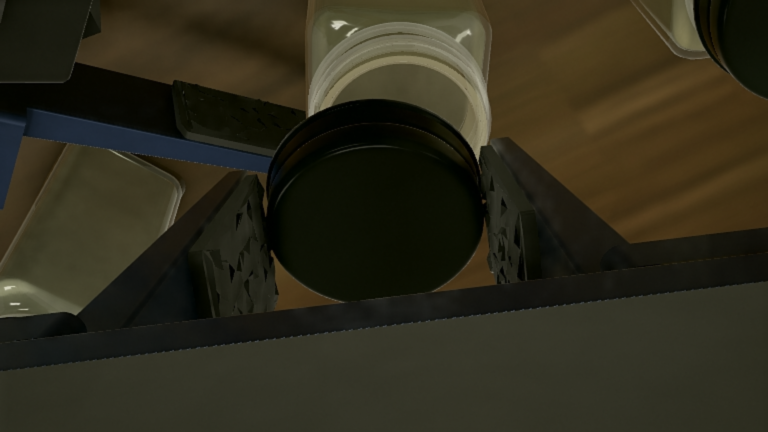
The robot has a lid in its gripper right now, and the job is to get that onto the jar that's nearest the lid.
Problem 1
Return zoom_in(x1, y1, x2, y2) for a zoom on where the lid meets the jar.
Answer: zoom_in(150, 0, 530, 380)
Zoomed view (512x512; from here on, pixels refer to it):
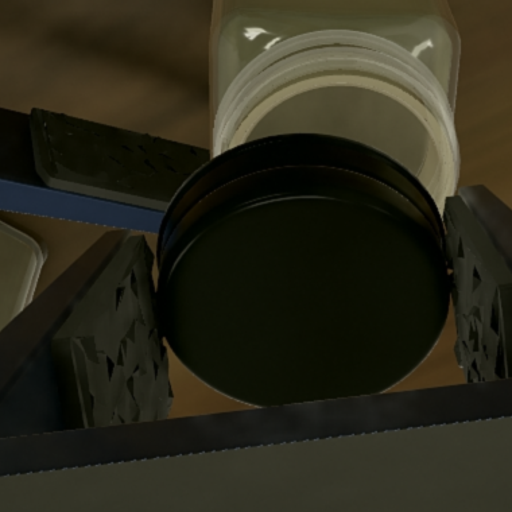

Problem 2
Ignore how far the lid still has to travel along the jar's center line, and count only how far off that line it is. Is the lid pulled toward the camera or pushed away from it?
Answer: pushed

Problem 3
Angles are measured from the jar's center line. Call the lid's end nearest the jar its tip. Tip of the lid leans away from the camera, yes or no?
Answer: No
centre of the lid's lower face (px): [301, 254]
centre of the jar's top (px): [338, 184]
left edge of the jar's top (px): [219, 194]
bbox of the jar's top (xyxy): [220, 73, 456, 283]
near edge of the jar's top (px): [330, 72]
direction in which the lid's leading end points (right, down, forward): [-0.03, -0.63, 0.78]
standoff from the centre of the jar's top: 12.3 mm
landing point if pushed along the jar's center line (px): [299, 213]
